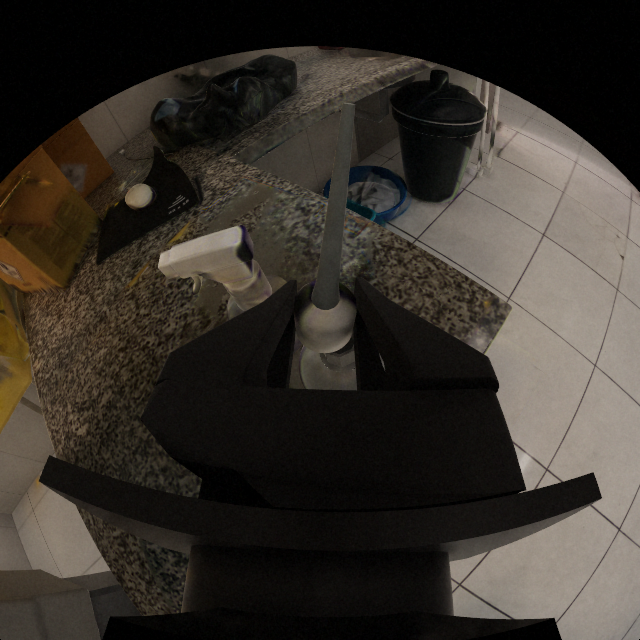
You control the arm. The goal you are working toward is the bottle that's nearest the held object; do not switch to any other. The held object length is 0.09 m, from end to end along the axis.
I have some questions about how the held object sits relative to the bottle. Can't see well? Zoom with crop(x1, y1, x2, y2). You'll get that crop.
crop(210, 190, 430, 410)
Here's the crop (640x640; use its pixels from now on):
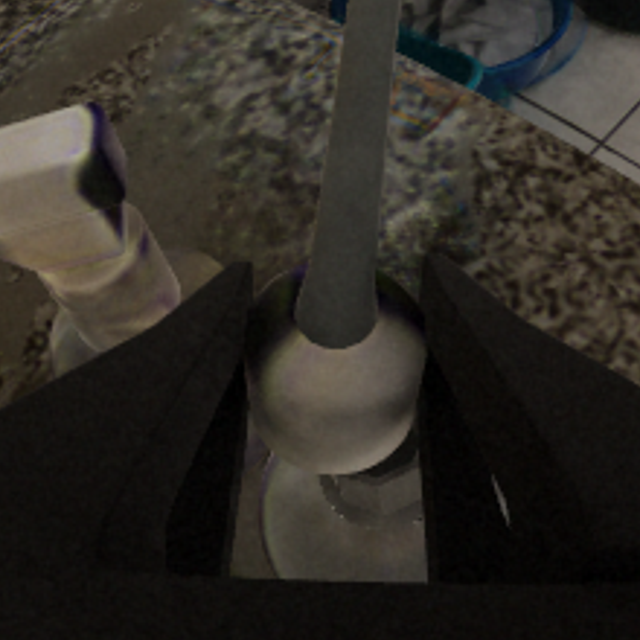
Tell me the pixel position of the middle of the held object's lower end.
(332, 398)
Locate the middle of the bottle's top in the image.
(374, 430)
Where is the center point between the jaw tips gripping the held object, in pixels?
(335, 295)
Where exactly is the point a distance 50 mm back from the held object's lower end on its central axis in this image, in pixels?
(343, 172)
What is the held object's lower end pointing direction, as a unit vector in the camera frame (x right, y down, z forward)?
[-0.01, 0.49, 0.87]
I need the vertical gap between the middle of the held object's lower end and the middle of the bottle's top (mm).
16.9 mm
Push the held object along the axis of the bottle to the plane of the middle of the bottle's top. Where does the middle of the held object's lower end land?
(347, 443)
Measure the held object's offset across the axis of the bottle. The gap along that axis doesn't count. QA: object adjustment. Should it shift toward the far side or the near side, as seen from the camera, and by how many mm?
Far side, 0.9 mm
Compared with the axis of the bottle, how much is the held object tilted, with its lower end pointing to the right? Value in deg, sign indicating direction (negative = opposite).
-10.0
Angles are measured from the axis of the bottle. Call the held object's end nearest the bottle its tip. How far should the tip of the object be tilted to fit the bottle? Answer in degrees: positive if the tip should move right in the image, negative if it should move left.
+10.0°
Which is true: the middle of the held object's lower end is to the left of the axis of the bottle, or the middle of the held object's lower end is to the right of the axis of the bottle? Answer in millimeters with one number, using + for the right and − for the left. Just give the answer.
-5.0
